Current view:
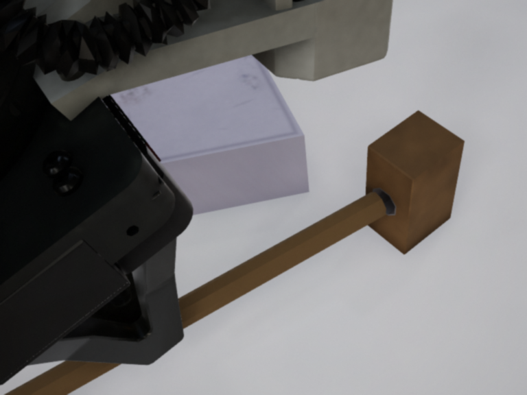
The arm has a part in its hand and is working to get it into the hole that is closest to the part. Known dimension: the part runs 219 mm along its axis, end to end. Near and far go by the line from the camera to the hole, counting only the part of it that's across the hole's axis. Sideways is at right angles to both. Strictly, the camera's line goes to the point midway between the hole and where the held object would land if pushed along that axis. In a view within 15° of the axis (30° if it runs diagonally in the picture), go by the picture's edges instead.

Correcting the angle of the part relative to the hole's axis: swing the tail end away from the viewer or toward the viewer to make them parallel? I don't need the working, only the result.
toward
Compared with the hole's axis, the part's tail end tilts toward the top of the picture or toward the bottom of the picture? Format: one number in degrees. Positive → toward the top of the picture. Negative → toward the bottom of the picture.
7
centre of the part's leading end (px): (378, 203)
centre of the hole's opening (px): (384, 201)
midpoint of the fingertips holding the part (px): (156, 331)
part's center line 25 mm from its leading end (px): (316, 237)
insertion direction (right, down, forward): [0.76, -0.53, 0.37]
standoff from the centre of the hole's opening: 2.9 mm
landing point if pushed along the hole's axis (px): (384, 198)
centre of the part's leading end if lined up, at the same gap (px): (378, 206)
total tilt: 9 degrees
